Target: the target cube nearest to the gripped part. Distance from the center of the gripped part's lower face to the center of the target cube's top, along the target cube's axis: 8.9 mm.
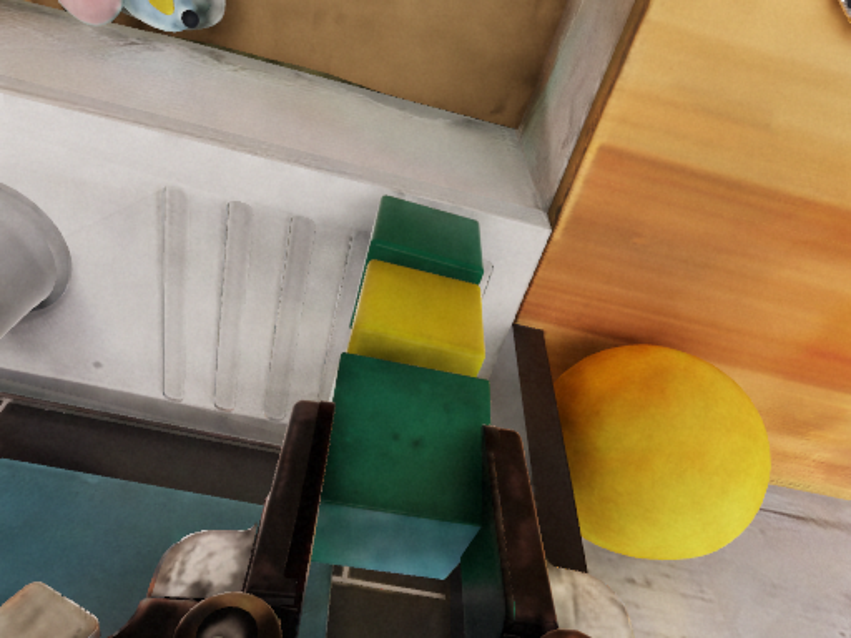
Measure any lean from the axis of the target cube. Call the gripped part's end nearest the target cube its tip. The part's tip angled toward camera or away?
toward
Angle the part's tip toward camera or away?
away
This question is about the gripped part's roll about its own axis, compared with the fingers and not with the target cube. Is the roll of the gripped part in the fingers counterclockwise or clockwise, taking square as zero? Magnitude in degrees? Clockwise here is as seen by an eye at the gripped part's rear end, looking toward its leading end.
3.6° clockwise
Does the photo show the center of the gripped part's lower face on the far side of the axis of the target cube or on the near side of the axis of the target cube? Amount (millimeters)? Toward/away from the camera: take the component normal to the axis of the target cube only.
5.1 mm to the near side
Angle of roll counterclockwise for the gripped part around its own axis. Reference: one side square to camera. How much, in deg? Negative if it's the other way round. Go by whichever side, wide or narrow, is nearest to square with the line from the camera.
-9.9
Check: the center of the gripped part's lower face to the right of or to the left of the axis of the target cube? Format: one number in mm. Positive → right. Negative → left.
-0.4
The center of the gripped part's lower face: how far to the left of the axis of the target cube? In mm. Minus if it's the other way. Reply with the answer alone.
+0.4
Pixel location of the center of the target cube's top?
(403, 392)
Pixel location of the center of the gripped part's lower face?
(400, 404)
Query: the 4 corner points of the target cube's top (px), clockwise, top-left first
(352, 328), (486, 358), (447, 448), (329, 423)
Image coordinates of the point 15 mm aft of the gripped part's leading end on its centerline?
(394, 470)
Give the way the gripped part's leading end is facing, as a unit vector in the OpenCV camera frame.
[0.05, -0.76, 0.65]
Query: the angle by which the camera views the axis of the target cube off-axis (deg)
43.5
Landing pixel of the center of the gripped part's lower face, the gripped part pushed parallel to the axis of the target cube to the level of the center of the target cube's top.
(403, 375)
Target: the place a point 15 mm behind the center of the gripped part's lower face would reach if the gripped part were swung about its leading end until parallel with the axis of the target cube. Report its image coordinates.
(395, 460)
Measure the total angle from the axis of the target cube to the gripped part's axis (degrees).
13.3
